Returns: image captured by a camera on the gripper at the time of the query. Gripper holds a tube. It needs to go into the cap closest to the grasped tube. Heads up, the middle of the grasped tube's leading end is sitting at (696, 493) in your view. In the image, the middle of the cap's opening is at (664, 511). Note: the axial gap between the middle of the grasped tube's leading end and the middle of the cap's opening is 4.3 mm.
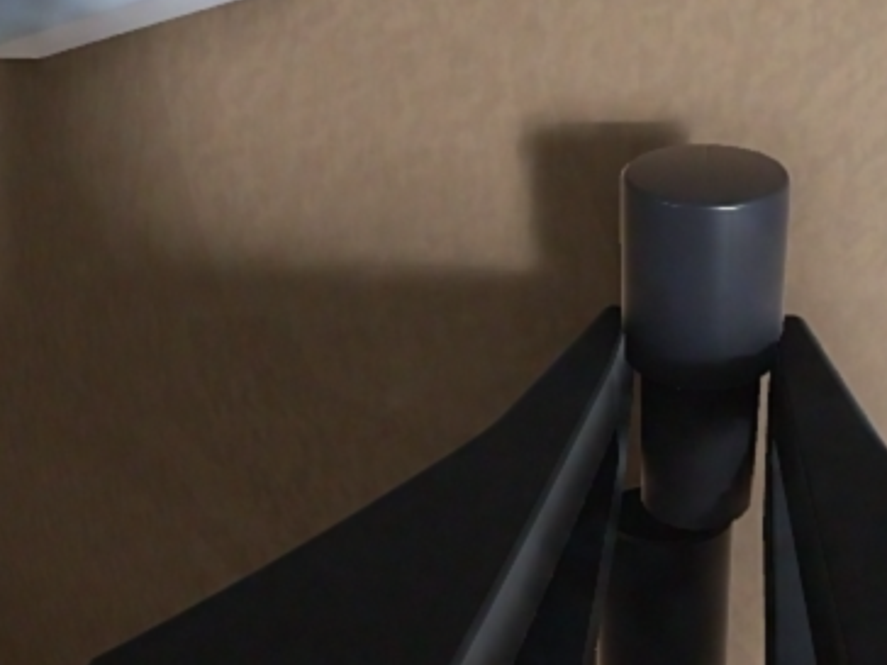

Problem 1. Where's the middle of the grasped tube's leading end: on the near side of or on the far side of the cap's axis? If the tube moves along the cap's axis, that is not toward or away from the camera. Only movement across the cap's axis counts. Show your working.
Leading end at (696, 493), cap at (664, 511)
Gap along the axis ≈ 4.3 mm
Pushed straight in, it lands at (696, 523)
Its miss has a component of 10.8 px to the near side
Scale that way ≈ 3.68 px/mm
Offset = 10.8 / 3.68 = 2.9 mm
Final answer: near side
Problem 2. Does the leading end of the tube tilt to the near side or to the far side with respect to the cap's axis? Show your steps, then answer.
If it were straight, the tube would be seen about 62° from end-on
It's seen about 49° from end-on
Its tail end leans 62 - 49 = 13° to the near side, so its leading end points to the far side
Final answer: far side
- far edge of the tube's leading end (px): (696, 460)
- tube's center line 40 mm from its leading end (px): (705, 202)
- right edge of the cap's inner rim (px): (725, 512)
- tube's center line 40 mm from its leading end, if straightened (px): (702, 179)
